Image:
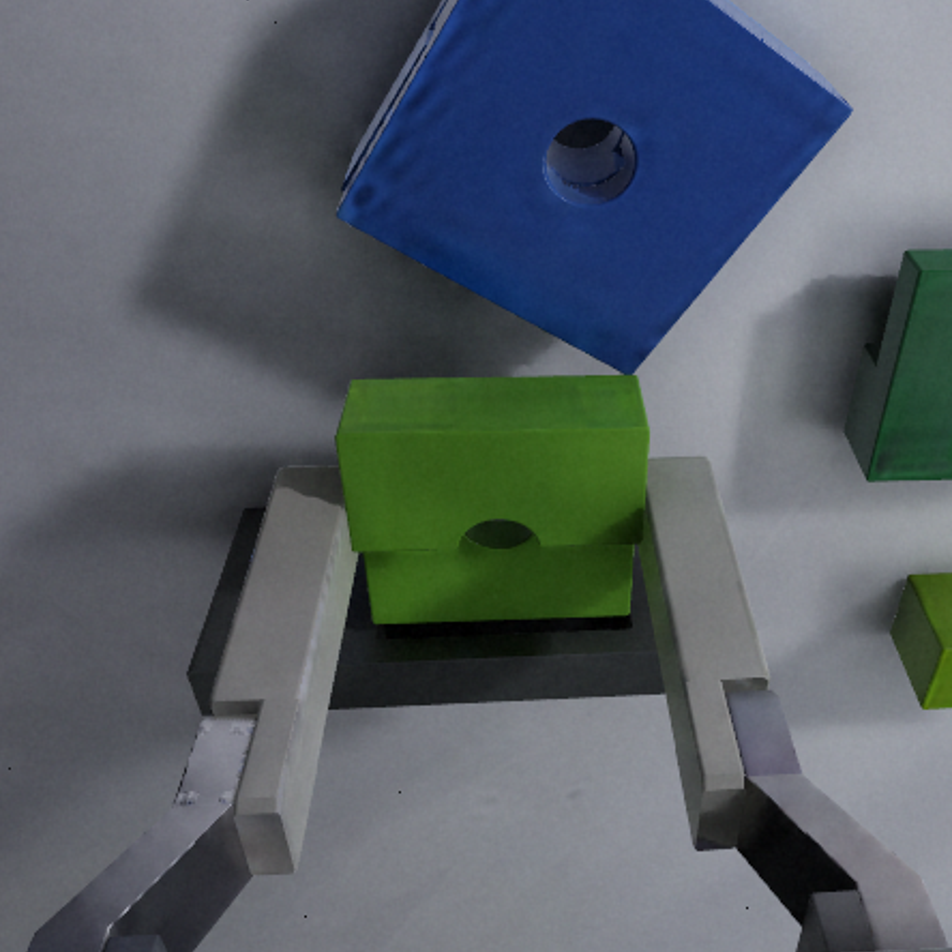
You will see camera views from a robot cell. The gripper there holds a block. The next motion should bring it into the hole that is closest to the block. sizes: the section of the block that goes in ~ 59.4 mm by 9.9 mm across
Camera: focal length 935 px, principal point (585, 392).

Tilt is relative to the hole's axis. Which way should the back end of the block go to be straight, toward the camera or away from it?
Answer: Toward the camera, by 3°.
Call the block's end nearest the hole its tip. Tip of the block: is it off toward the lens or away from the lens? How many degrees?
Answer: Toward the lens, 3°
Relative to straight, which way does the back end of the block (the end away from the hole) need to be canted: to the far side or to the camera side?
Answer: Camera side
